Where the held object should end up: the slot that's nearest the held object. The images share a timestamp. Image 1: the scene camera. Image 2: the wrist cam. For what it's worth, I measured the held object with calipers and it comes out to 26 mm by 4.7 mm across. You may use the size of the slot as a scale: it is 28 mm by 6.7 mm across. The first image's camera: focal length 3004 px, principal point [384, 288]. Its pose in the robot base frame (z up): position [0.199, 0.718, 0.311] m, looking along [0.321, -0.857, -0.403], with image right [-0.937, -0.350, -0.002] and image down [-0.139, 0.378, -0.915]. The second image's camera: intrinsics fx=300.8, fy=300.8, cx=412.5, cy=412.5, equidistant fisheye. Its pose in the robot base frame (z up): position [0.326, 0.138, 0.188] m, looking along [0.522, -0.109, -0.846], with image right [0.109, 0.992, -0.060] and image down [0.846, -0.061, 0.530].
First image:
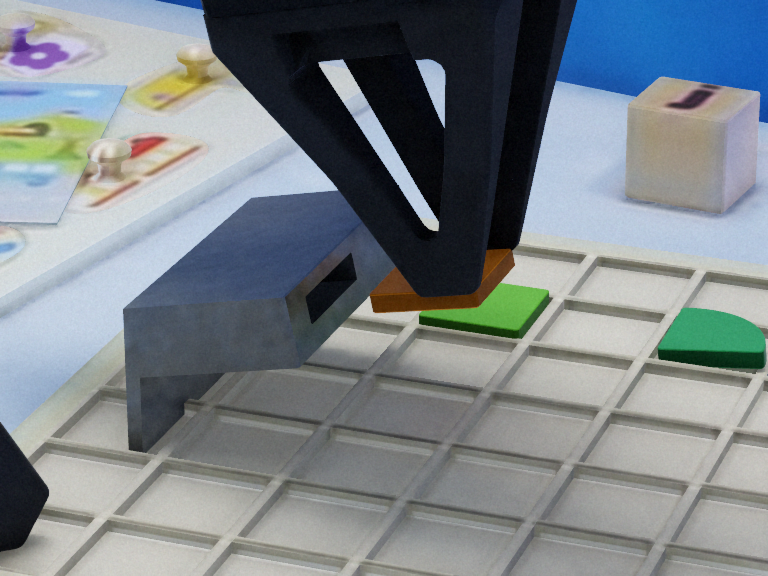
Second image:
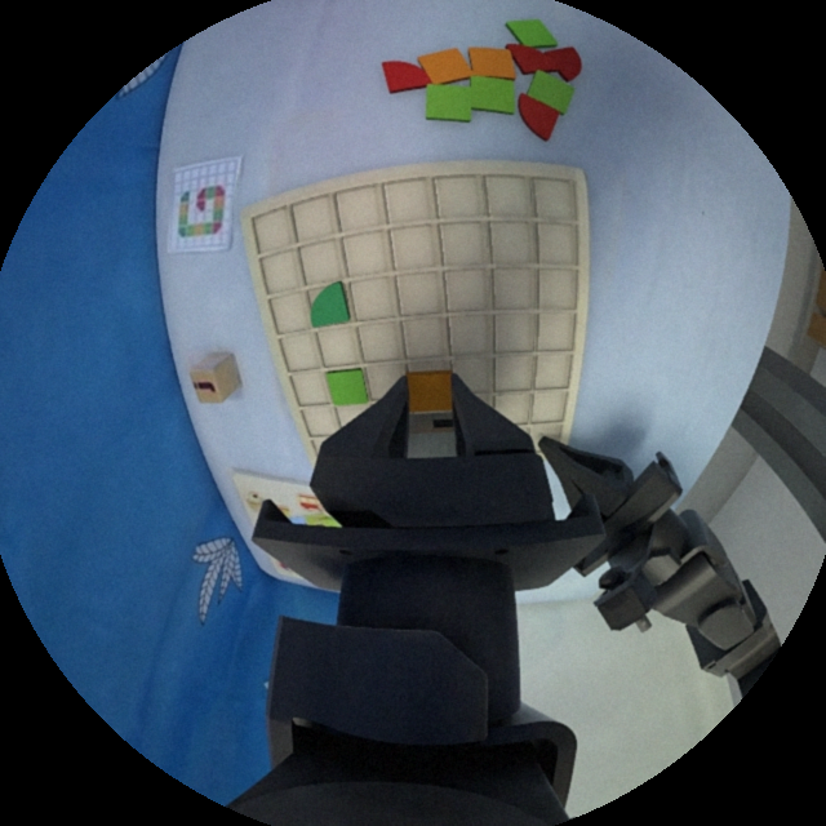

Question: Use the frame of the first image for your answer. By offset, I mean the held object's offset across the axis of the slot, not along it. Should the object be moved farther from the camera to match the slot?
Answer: No

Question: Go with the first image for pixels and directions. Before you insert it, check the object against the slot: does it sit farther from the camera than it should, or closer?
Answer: Farther
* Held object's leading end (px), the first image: [390, 282]
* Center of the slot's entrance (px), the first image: [331, 287]
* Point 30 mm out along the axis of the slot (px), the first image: [455, 279]
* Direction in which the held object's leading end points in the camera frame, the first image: [-0.91, 0.05, 0.41]
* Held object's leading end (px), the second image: [431, 408]
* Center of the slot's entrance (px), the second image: [455, 422]
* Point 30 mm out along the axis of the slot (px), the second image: [454, 383]
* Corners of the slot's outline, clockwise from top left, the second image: [432, 419], [478, 417], [479, 425], [432, 428]
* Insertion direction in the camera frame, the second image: [0.12, 0.71, 0.69]
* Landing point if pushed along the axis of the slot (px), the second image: [432, 418]
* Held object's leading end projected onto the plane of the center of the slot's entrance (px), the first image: [357, 285]

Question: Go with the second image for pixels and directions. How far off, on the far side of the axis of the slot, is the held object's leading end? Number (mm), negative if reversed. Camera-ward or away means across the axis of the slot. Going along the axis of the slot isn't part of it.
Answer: 5.0

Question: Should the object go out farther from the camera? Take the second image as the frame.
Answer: No
